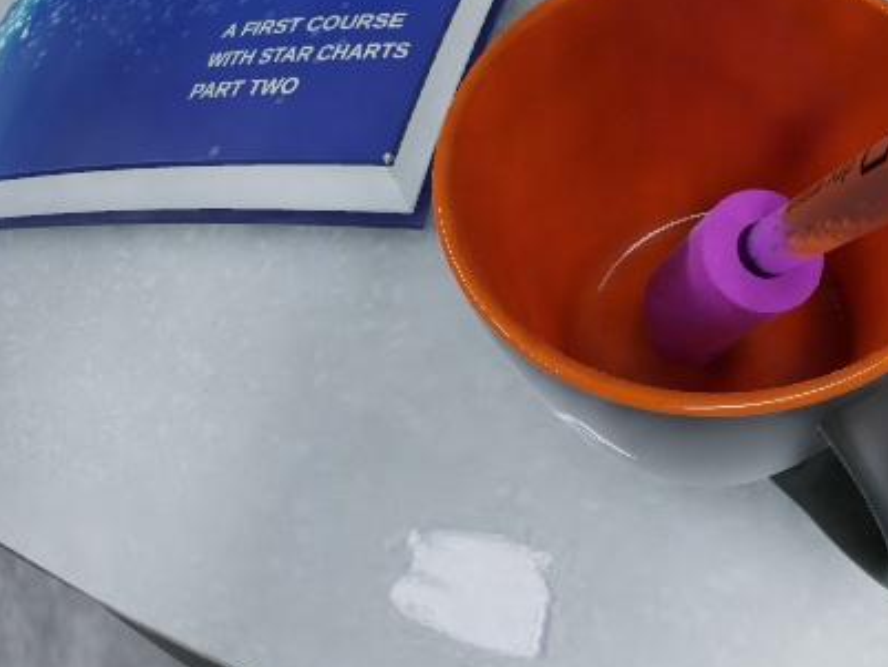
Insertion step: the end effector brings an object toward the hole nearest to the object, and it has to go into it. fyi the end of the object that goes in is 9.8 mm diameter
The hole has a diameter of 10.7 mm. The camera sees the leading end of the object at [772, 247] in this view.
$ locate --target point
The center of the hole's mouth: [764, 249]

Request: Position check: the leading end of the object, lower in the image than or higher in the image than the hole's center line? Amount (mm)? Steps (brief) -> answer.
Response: Leading end at [772, 247], hole at [764, 249]
Gap along the axis ≈ 2.0 mm
Pushed straight in, it lands at [768, 250]
Its miss has a component of 0.3 px down in the image
Scale that way ≈ 5.3 px/mm
Offset = 0.3 / 5.3 = 0.1 mm
Final answer: lower, 0.1 mm
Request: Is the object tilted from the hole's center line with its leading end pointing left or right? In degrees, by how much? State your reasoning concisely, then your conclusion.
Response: Leading end at [772, 247]
30 mm back along its center line: [841, 207]
If it were straight, that would be at [852, 189]
The difference has a component of 11.4 px left
At about 6.33 px/mm, that's 11.4 / 6.33 = 1.8 mm
Its rear end leans asin(1.8 / 30) = 3° that way, so its leading end points right
Final answer: right, 3°
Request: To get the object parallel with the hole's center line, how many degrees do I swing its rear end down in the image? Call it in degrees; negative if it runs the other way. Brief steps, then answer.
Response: Leading end at [772, 247]
30 mm back along its center line: [841, 207]
If it were straight, that would be at [852, 189]
The difference has a component of 19.4 px down in the image
At about 6.41 px/mm, that's 19.4 / 6.41 = 3.0 mm
Its rear end leans asin(3.0 / 30) = 6° that way, so its leading end points up in the image
Final answer: -6
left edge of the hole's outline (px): [736, 246]
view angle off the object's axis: 22°
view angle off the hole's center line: 28°
